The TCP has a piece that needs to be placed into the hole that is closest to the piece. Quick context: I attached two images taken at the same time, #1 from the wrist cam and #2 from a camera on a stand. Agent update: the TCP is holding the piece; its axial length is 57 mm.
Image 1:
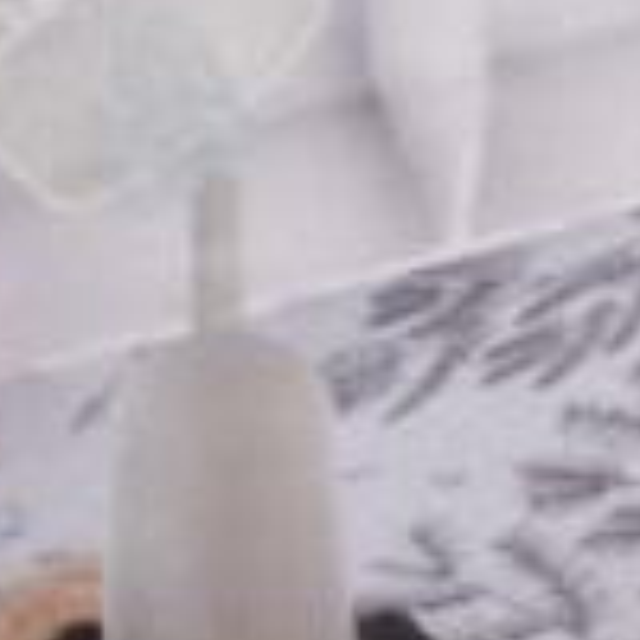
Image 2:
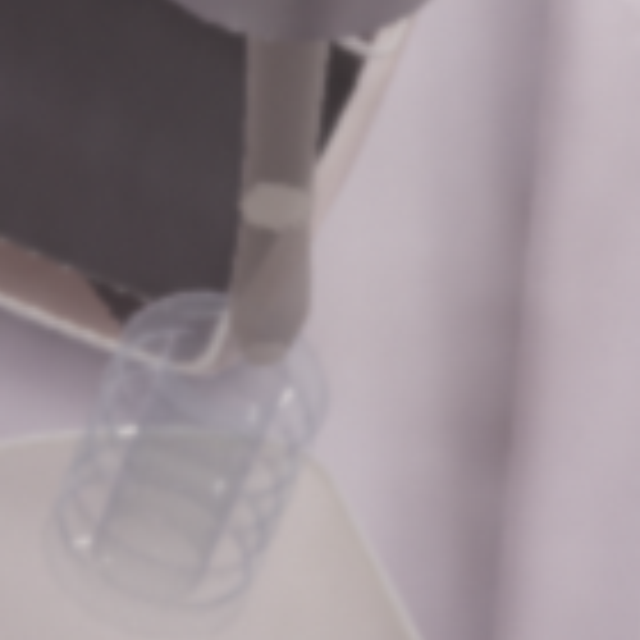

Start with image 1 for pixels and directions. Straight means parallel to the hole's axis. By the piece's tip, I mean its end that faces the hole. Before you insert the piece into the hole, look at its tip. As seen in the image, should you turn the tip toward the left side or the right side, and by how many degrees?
The left side, 13 degrees
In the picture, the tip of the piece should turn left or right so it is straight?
left
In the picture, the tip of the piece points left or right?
right
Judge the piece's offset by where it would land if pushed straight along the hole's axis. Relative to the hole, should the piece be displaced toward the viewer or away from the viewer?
Toward the viewer
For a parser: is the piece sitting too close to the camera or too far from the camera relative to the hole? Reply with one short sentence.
It is too far from the camera.
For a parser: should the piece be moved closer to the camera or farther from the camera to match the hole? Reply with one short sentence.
It should be moved closer to the camera.
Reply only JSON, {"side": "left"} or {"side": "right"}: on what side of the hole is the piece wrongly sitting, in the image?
{"side": "right"}
